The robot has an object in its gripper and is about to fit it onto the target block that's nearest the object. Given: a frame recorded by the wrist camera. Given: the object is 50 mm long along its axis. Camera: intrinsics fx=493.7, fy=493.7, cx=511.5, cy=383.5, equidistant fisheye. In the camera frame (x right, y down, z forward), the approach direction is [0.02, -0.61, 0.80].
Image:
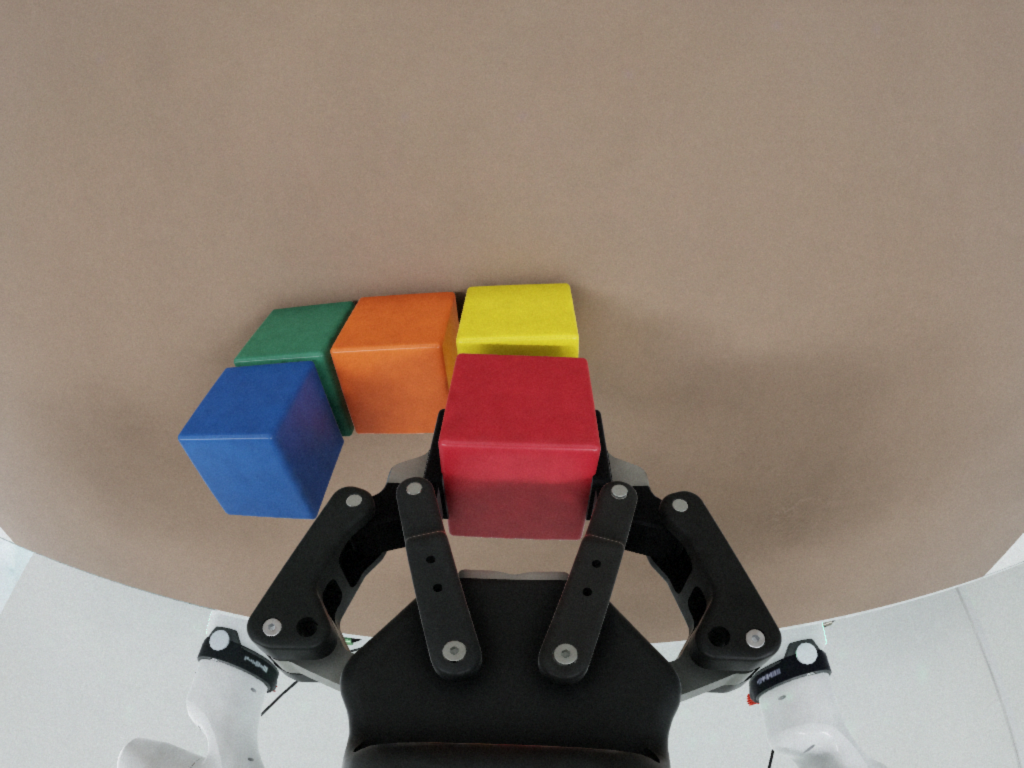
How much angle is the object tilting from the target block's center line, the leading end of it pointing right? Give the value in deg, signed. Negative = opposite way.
+1

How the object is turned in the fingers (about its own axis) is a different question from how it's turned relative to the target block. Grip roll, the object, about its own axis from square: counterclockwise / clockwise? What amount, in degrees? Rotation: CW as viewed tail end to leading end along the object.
clockwise, 2 degrees

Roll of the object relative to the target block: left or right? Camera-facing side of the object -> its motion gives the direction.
right

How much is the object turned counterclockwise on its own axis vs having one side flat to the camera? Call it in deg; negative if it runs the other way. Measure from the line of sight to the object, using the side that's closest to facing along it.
-1

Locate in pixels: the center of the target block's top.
[519, 387]

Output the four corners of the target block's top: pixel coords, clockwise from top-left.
[455, 340], [579, 335], [576, 428], [468, 431]

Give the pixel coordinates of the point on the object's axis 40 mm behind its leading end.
[517, 477]

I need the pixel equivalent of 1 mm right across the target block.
2.4

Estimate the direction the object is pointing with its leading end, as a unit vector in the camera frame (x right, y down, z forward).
[0.03, -0.60, 0.80]

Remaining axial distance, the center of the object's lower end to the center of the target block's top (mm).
11.6 mm

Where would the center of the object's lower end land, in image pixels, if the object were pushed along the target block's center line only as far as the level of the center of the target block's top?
[520, 386]
